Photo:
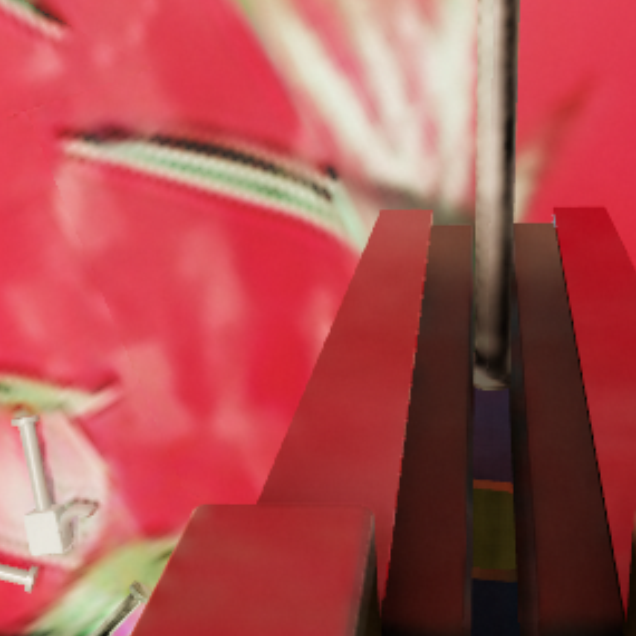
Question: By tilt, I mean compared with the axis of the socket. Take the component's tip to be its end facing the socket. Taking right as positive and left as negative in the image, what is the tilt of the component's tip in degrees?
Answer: 4°
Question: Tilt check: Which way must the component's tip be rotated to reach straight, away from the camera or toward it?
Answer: The tip must be rotated 7° toward the camera.
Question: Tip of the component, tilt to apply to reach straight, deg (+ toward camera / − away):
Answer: 7°
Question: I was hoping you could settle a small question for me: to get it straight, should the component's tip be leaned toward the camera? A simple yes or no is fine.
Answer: Yes
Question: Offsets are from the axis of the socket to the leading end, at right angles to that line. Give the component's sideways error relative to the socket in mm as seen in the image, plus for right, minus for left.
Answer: -0.8 mm
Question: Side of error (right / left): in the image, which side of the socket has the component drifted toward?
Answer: Left
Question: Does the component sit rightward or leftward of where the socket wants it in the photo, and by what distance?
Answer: Leftward, 0.8 mm
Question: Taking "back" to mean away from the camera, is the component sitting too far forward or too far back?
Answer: too far back
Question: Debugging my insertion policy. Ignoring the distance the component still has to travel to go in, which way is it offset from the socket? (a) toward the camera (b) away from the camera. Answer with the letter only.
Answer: b
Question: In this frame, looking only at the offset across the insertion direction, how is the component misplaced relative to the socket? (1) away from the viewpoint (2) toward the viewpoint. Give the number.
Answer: 1
